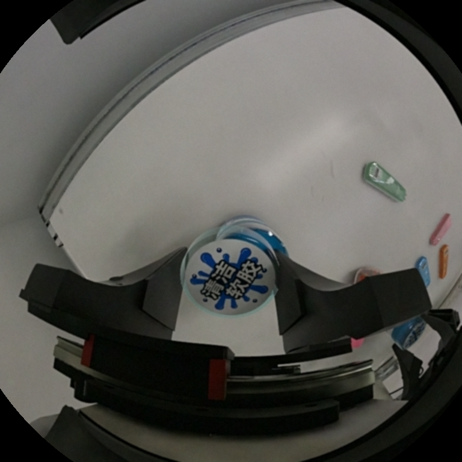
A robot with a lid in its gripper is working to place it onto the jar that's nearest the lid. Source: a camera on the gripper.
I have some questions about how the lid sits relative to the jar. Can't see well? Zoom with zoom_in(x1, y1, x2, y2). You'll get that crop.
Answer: zoom_in(150, 140, 390, 380)
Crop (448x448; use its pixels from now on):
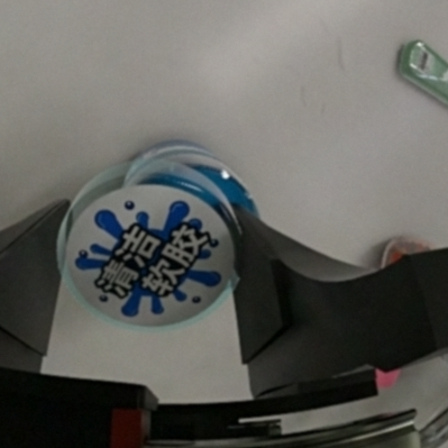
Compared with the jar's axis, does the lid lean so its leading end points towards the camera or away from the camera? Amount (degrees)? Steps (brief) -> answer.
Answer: Leading end at [150, 242]
10 mm back along its center line: [150, 255]
If it were straight, that would be at [150, 253]
The difference has a component of 2.1 px away from the camera
At about 2.52 px/mm, that's 2.1 / 2.52 = 0.8 mm
Its rear end leans asin(0.8 / 10) = 5° that way, so its leading end points towards the camera
So: towards, 5°
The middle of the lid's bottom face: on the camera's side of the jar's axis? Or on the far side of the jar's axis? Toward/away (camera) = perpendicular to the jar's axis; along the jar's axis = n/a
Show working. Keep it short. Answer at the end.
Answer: Leading end at [150, 242], jar at [189, 239]
Gap along the axis ≈ 12.1 mm
Pushed straight on, it lands at [150, 230]
Its miss has a component of 14.7 px towards the camera
Scale that way ≈ 2.21 px/mm
Offset = 14.7 / 2.21 = 6.7 mm
So: camera's side
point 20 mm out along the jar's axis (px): [195, 261]
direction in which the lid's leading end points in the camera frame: [0.02, -0.30, 0.95]
